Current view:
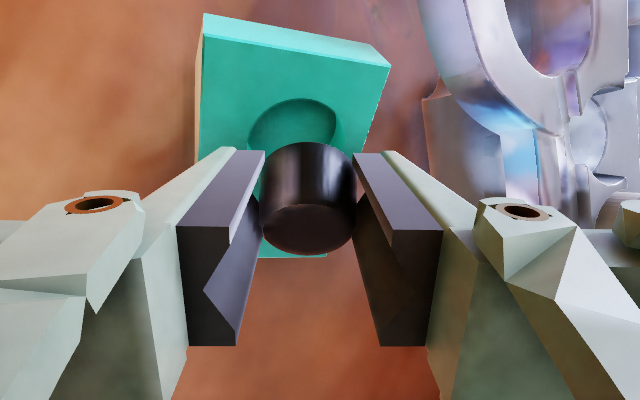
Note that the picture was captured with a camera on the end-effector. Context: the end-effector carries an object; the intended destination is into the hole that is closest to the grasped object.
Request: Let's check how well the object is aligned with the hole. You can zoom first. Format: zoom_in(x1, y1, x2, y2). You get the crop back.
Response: zoom_in(180, 40, 420, 280)
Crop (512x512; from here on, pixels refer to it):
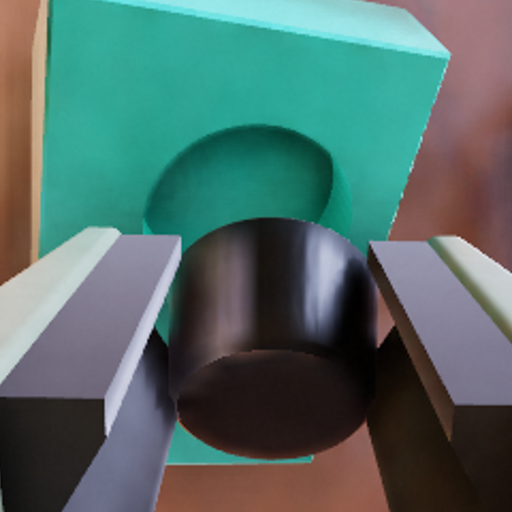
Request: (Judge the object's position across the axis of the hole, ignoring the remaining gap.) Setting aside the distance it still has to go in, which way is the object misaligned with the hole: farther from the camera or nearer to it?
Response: Farther
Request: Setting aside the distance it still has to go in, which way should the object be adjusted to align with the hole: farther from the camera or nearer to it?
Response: Nearer
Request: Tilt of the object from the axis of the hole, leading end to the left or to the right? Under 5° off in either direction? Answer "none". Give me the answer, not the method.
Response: Right
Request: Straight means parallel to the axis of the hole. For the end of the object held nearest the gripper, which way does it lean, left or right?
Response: left
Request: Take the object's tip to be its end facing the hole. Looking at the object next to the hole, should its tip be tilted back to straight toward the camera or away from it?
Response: Its tip should be tilted back away from the camera.
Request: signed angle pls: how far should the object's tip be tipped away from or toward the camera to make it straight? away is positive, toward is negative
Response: +6.4°
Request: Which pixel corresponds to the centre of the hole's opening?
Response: (250, 224)
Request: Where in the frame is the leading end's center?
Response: (273, 294)
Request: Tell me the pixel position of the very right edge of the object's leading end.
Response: (377, 278)
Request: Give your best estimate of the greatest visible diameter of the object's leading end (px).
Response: 209
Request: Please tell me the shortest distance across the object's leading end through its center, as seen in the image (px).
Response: 146
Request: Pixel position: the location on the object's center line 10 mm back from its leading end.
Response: (273, 350)
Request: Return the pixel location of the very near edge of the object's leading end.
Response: (243, 216)
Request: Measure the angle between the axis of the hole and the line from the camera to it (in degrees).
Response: 32.6
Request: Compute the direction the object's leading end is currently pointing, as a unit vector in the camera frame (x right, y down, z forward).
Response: [-0.02, -0.76, 0.65]
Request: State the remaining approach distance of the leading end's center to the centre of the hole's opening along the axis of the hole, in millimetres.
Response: 15.6 mm
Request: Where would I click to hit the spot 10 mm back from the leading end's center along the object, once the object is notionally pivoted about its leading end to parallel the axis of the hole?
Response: (288, 340)
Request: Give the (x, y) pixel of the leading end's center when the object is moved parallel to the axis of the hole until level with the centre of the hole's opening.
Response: (253, 235)
